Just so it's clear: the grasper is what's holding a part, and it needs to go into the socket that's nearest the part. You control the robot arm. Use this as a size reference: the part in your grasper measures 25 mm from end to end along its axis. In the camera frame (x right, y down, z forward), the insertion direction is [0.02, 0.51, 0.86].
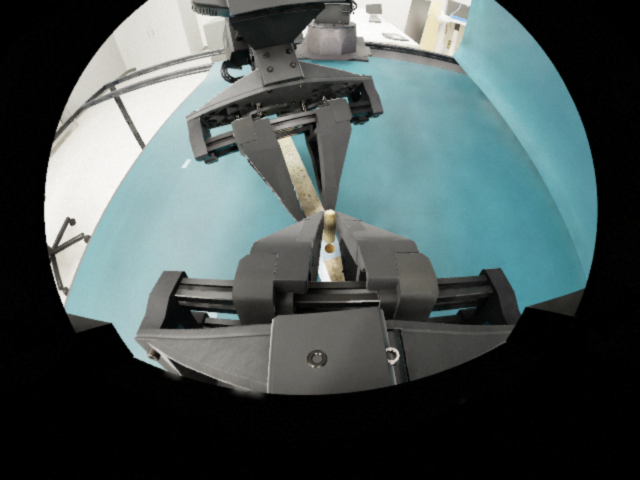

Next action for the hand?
Tilt the part's upper end 18 degrees toward the camera, pivoting on its leading end. Move the part 0.6 mm right and 0.7 mm toward the camera. Then push it straight in.
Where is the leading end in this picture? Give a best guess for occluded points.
x=329, y=241
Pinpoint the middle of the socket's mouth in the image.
x=329, y=248
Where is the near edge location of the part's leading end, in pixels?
x=329, y=244
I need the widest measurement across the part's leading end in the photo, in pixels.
11
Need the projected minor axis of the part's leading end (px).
7
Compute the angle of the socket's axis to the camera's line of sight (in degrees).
29
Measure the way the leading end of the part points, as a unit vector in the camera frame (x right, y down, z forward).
[0.00, 0.76, 0.65]
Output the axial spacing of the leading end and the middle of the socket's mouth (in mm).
9.7
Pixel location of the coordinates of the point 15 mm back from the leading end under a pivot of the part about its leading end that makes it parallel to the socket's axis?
x=329, y=229
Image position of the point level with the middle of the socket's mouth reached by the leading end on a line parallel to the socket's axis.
x=329, y=247
